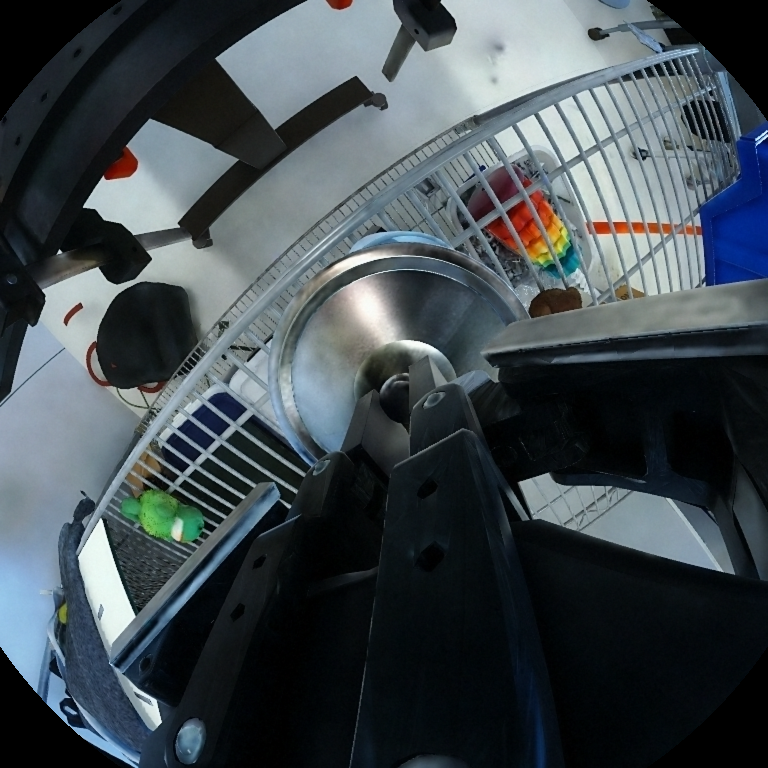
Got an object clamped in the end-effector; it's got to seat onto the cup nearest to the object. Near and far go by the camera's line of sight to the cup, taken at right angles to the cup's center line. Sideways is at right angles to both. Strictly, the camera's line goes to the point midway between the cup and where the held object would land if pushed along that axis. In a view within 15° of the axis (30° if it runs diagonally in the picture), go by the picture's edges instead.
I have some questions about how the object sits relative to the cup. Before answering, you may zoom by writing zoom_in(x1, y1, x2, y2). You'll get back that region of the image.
zoom_in(190, 210, 600, 620)
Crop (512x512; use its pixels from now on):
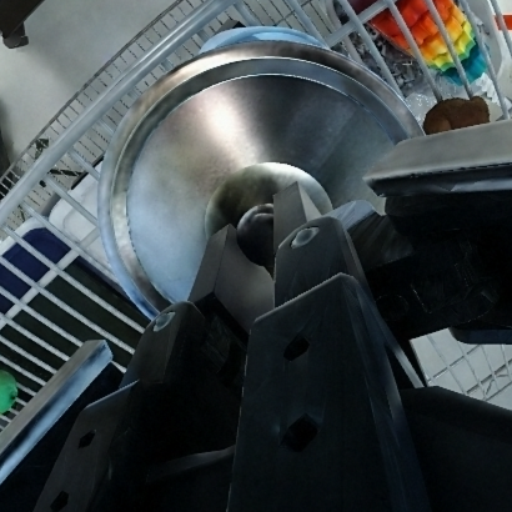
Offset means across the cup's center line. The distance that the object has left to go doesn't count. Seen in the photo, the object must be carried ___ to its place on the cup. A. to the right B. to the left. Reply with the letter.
A
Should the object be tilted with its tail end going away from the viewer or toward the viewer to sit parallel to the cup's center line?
Away
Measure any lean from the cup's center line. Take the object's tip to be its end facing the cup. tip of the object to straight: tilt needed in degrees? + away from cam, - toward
-15°
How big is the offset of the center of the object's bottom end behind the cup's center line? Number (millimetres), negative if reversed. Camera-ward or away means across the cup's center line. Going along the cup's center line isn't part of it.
22
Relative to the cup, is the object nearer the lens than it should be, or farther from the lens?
Farther
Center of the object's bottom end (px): [269, 220]
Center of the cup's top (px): [271, 114]
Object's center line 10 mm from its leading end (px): [270, 234]
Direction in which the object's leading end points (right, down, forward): [0.04, -0.35, 0.93]
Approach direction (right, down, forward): [-0.16, -0.51, 0.84]
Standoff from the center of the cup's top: 13 mm
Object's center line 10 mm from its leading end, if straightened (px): [277, 240]
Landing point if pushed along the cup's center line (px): [260, 198]
